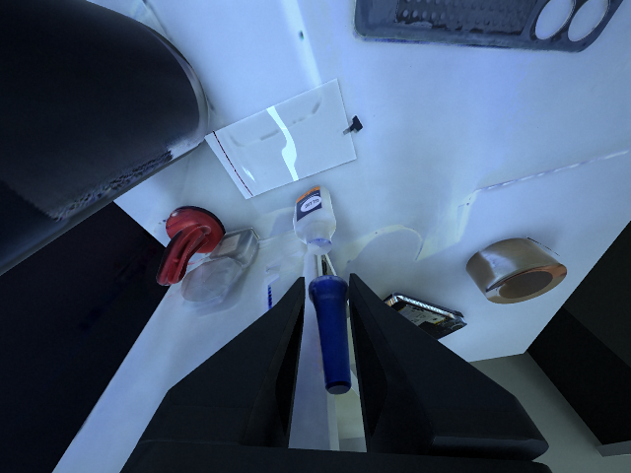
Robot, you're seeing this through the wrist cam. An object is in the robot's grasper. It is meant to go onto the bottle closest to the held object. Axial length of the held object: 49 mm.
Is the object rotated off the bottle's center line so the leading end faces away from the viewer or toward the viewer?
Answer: Away
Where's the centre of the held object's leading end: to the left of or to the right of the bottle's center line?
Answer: Right
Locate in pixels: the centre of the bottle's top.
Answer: (319, 246)
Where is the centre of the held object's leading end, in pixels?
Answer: (328, 288)
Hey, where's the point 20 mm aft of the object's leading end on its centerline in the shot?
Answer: (331, 319)
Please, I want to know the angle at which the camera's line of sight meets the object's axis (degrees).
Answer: 47.9
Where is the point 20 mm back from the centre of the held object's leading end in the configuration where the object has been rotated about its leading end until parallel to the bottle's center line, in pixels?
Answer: (331, 321)
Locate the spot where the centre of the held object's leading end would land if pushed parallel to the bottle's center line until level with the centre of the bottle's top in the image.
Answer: (323, 245)
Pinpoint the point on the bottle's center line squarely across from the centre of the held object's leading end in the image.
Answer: (323, 289)
